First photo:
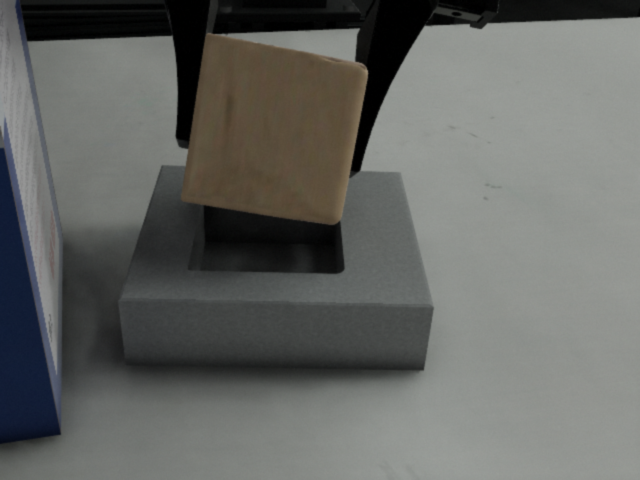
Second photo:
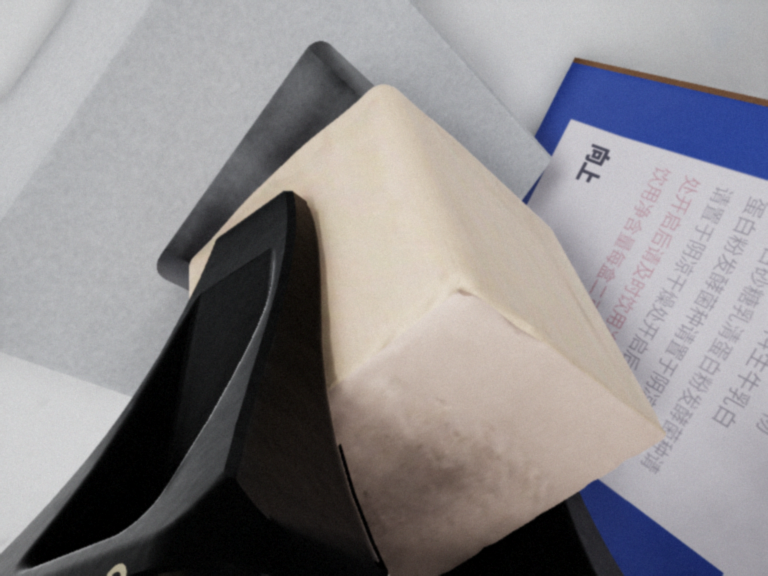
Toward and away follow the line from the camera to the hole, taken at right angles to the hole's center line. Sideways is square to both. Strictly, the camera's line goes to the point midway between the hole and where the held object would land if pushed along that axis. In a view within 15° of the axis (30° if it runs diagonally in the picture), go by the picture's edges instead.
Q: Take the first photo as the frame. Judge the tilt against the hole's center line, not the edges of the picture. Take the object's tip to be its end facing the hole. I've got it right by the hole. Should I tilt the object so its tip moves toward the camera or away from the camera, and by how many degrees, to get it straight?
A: Tip away from the camera, 22°

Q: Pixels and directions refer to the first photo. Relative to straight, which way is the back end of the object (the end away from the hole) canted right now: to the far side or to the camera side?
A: Far side

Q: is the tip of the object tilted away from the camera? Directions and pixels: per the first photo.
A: no

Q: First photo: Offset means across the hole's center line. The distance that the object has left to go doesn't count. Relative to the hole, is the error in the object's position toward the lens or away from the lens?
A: Toward the lens

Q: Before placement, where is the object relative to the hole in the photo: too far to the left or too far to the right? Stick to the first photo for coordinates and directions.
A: It's too far to the left.

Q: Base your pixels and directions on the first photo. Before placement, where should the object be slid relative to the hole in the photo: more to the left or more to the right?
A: It should be slid more to the right.

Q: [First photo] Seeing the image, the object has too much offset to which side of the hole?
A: The left

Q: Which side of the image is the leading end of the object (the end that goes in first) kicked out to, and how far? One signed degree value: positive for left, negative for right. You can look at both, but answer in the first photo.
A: 9°

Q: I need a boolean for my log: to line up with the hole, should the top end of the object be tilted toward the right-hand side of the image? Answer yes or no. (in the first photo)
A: no

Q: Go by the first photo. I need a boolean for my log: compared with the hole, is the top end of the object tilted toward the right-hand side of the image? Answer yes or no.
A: yes
